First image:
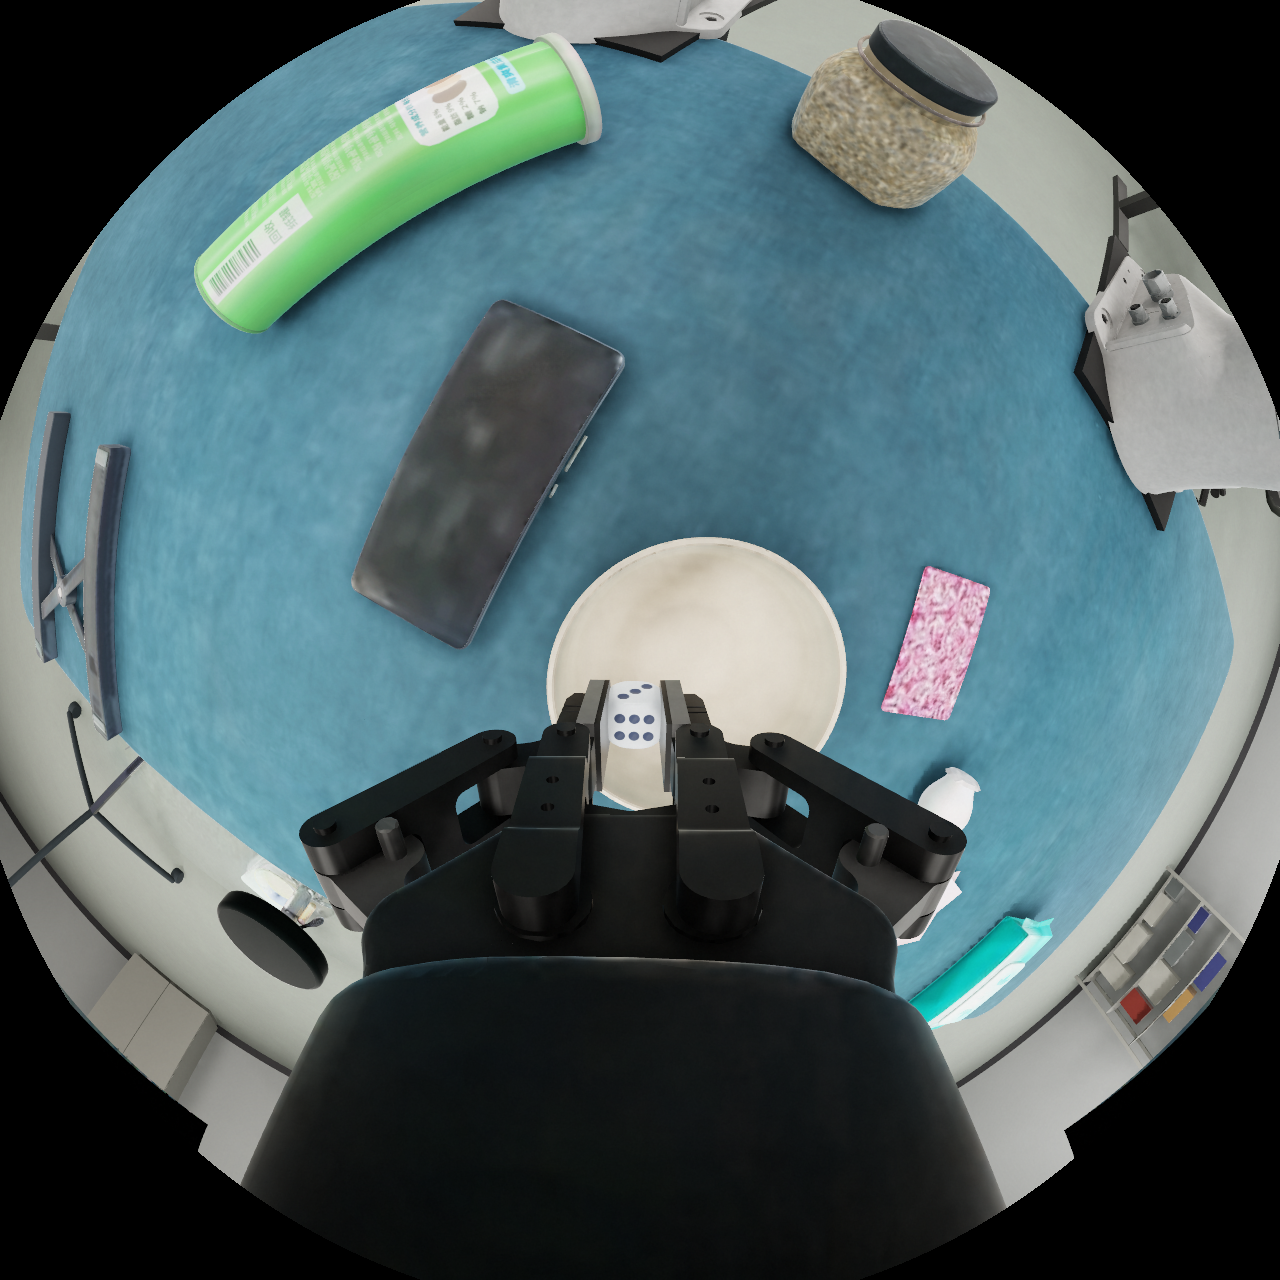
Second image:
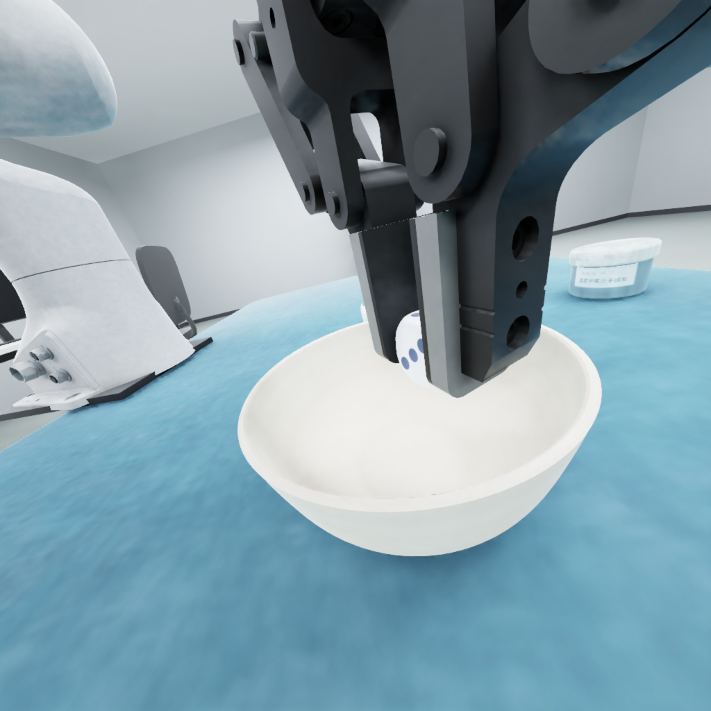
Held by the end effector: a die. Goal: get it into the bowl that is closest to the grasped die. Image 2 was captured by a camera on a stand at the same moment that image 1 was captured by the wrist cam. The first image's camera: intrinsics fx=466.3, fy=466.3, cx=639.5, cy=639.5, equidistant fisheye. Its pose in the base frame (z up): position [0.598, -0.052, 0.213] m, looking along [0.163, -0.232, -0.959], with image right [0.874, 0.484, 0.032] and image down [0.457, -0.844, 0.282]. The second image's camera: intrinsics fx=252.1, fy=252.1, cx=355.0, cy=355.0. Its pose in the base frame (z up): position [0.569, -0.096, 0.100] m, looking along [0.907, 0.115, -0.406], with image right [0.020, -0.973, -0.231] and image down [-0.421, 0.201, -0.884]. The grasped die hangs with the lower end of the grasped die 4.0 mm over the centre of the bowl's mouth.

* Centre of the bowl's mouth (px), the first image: (703, 696)
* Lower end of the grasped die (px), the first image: (634, 701)
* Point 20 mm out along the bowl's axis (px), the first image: (713, 720)
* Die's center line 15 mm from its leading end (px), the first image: (634, 723)
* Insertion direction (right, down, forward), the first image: [-0.03, -0.28, 0.96]
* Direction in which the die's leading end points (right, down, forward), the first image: [-0.02, -0.36, 0.93]
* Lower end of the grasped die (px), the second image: (439, 374)
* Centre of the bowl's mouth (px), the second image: (391, 360)
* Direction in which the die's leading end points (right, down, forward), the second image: [0.15, 0.91, 0.39]
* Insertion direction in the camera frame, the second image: [0.23, 0.88, 0.41]
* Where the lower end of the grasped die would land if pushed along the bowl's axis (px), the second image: (441, 386)
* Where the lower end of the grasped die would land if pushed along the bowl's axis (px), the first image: (634, 697)
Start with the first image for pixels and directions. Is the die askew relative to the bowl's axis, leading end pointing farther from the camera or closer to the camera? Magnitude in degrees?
Closer, 4.5 degrees
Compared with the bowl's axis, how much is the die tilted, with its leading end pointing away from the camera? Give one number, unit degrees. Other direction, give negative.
-4.5
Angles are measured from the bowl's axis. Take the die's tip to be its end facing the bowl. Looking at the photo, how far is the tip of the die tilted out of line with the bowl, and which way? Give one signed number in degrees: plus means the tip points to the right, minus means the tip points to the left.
1.9°
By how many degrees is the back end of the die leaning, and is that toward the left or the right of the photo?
1.9°, toward the left.
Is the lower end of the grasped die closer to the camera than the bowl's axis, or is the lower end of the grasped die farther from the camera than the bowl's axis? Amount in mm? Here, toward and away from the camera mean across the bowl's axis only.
Closer, 6.0 mm
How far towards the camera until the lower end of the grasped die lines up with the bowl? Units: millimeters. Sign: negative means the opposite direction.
-6.0
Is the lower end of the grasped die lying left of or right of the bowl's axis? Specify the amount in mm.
Left, 25.0 mm
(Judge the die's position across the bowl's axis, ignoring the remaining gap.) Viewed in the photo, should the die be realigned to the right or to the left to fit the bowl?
Right
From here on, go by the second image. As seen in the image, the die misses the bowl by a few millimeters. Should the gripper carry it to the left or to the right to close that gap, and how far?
To the left, 14.6 mm
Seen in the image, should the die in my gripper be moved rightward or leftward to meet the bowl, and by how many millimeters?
Leftward, 14.6 mm
